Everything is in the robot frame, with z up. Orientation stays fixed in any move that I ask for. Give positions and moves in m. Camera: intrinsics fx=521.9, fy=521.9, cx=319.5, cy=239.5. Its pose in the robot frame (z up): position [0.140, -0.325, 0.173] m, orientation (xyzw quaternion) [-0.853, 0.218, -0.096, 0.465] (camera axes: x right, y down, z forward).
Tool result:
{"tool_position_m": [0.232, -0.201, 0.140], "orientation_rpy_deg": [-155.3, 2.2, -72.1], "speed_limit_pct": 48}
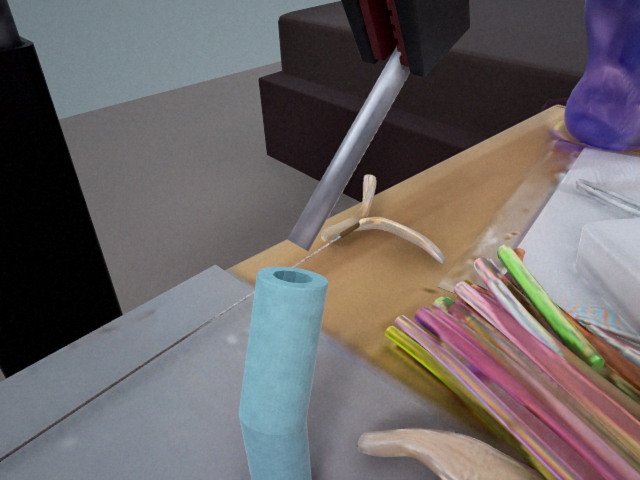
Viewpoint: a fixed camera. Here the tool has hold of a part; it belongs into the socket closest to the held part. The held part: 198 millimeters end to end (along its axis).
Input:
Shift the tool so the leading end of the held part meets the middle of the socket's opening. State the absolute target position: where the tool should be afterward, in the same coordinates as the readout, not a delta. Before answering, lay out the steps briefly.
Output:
Now at [0.232, -0.201, 0.140]
Move by [-0.003, -0.002, -0.008]
x: 0.232 - 0.003 = 0.229
y: -0.201 - 0.002 = -0.203
z: 0.140 - 0.008 = 0.132
Answer: [0.229, -0.203, 0.132]
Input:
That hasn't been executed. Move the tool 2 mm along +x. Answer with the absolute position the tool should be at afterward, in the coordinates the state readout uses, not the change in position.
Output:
[0.234, -0.201, 0.140]
